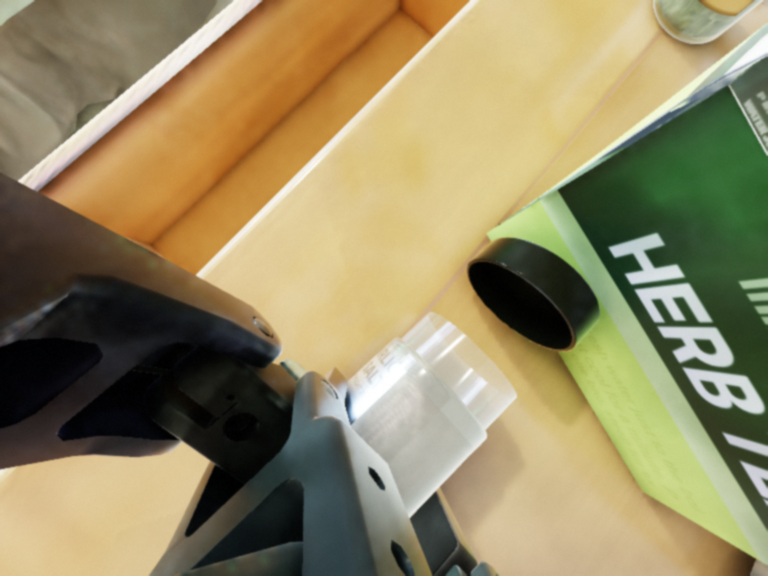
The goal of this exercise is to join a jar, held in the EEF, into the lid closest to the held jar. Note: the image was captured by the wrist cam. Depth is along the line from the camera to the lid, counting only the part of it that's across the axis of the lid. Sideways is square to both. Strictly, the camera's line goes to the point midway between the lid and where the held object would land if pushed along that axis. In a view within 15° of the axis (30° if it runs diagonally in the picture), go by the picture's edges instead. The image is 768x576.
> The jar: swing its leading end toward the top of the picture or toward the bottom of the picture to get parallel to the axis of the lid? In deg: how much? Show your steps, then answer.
Leading end at (468, 353)
30 mm back along its center line: (406, 414)
If it were straight, that would be at (406, 414)
The difference has a component of 0.5 px toward the top of the picture
At about 3.15 px/mm, that's 0.5 / 3.15 = 0.2 mm
Its back end leans asin(0.2 / 30) = 0° that way
Final answer: 0°

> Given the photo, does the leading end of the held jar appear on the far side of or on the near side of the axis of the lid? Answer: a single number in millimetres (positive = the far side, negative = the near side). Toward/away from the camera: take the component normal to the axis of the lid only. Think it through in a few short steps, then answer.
Leading end at (468, 353), lid at (513, 305)
Gap along the axis ≈ 24.8 mm
Pushed straight in, it lands at (516, 306)
Its miss has a component of 1.1 px to the near side
Scale that way ≈ 1.07 px/mm
Offset = 1.1 / 1.07 = 1.0 mm
Final answer: -1.0

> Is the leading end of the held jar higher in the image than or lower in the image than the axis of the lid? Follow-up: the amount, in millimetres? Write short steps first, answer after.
Leading end at (468, 353), lid at (513, 305)
Gap along the axis ≈ 24.8 mm
Pushed straight in, it lands at (516, 306)
Its miss has a component of 2.2 px toward the bottom of the picture
Scale that way ≈ 2.93 px/mm
Offset = 2.2 / 2.93 = 0.8 mm
Final answer: Lower, 0.8 mm
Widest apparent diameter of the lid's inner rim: 127 px
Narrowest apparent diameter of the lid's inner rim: 46 px
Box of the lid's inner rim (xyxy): [469, 261, 572, 349]
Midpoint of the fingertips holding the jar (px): (365, 441)
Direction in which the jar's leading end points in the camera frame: [0.74, -0.66, 0.12]
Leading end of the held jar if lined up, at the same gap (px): (466, 352)
